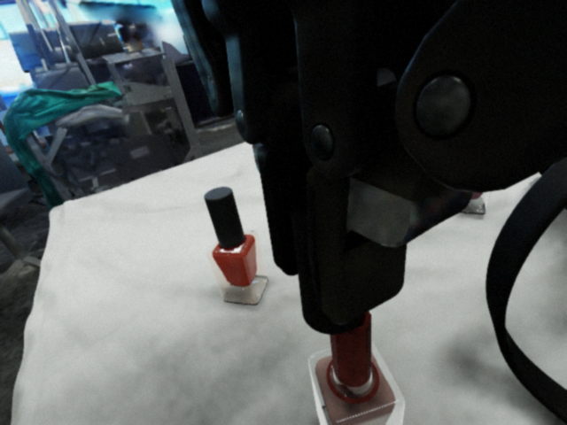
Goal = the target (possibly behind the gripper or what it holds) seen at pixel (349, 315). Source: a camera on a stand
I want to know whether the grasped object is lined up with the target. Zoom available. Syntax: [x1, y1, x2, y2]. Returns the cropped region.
[270, 250, 400, 380]
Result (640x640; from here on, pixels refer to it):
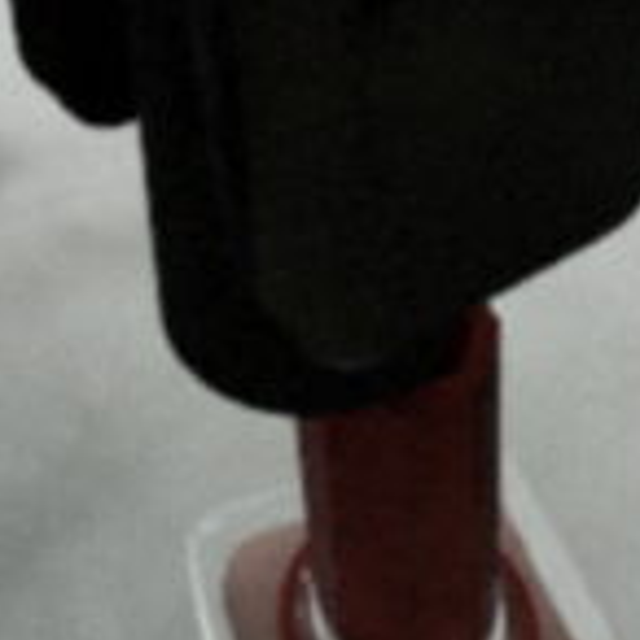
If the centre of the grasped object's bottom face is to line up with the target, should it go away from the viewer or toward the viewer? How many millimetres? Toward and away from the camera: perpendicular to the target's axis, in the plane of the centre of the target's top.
1 mm away
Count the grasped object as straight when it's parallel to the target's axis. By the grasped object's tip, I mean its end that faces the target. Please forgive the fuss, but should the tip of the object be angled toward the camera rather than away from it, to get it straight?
No
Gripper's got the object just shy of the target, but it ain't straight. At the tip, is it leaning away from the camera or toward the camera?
Toward
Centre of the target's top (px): (391, 324)
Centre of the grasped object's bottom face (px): (301, 303)
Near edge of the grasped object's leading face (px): (306, 421)
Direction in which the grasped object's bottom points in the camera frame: [0.11, 0.88, 0.45]
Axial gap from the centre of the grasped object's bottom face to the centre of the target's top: 3 mm
